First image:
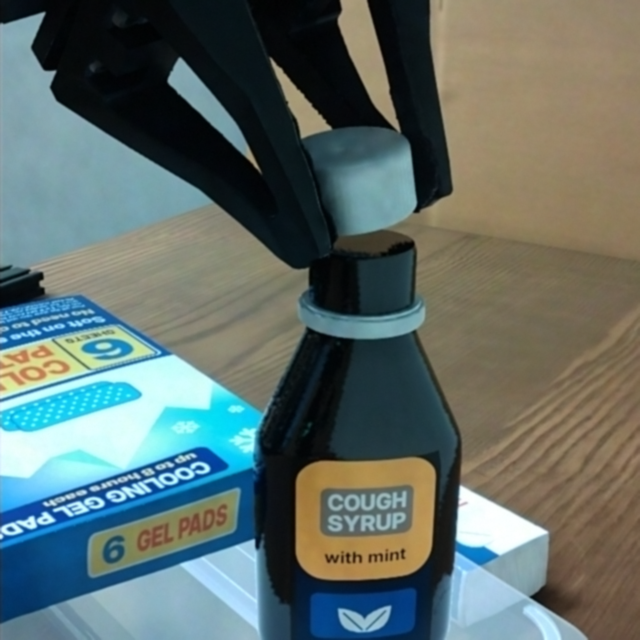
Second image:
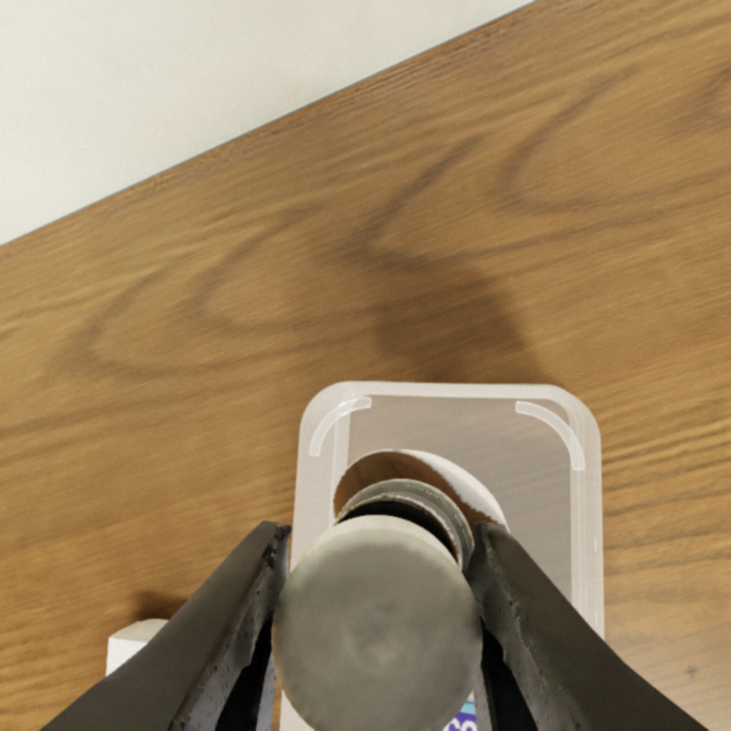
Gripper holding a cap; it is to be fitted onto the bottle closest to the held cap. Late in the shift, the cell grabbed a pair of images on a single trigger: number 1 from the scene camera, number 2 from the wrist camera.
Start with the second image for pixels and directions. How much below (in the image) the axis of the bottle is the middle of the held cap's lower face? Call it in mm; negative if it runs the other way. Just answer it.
5

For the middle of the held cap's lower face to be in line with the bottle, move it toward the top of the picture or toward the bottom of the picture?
up

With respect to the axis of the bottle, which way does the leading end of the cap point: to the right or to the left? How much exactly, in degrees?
left, 11 degrees

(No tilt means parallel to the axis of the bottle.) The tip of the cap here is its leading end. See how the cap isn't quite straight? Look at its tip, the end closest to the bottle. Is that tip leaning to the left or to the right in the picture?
Left
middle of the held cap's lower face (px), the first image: (351, 209)
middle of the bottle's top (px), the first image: (363, 241)
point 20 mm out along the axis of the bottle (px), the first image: (365, 156)
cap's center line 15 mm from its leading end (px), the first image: (343, 148)
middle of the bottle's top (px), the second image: (387, 569)
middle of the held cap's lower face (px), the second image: (377, 609)
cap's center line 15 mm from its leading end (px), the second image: (376, 639)
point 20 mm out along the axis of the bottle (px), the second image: (363, 598)
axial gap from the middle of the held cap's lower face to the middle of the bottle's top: 6 mm
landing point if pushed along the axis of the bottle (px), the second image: (384, 599)
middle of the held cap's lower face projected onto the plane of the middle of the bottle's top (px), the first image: (350, 236)

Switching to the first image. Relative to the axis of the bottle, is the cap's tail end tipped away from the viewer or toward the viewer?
toward

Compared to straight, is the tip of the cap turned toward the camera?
No
